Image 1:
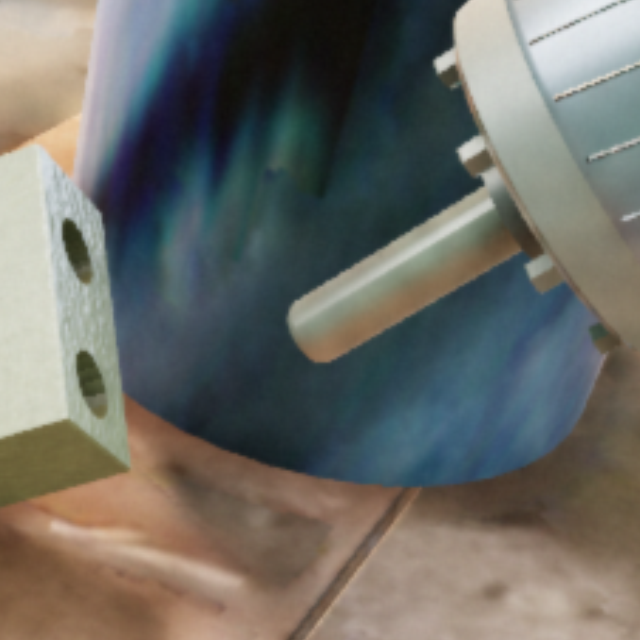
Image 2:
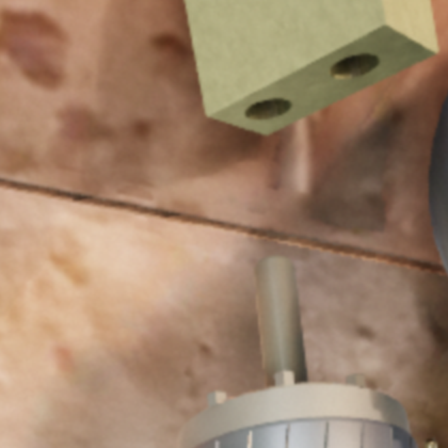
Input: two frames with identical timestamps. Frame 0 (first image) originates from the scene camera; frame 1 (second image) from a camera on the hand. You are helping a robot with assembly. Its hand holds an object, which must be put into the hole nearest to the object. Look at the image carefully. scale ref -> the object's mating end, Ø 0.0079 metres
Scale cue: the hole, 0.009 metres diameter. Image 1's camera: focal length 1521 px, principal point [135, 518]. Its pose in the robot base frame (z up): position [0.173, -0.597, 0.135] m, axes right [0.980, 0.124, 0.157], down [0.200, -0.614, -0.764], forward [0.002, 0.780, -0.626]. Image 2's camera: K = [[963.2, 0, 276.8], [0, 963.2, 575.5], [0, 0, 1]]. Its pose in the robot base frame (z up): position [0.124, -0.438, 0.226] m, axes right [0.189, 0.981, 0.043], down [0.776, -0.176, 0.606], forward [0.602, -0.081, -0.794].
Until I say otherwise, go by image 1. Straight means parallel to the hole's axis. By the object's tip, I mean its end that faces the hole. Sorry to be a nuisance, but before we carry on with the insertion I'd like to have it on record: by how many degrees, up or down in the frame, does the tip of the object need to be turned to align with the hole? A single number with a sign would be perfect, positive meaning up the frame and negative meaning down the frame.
+13°
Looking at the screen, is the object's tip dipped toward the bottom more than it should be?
Yes
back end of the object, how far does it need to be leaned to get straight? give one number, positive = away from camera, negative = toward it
+11°
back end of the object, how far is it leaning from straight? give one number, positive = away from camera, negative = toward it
-11°
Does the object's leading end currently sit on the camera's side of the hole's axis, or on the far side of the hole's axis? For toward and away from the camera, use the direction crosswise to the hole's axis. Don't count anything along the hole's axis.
camera's side
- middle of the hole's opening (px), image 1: [92, 384]
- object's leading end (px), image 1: [305, 336]
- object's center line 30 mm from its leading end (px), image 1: [532, 201]
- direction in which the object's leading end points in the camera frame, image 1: [-0.75, 0.42, 0.52]
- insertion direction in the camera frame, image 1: [-0.91, 0.24, 0.34]
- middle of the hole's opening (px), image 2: [268, 109]
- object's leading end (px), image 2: [273, 264]
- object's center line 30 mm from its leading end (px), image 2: [289, 411]
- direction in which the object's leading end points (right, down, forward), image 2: [-0.10, -0.97, 0.21]
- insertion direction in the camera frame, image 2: [-0.18, -0.98, -0.08]
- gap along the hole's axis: 28 mm
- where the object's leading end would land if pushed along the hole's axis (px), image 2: [246, 113]
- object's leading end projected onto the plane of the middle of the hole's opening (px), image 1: [86, 401]
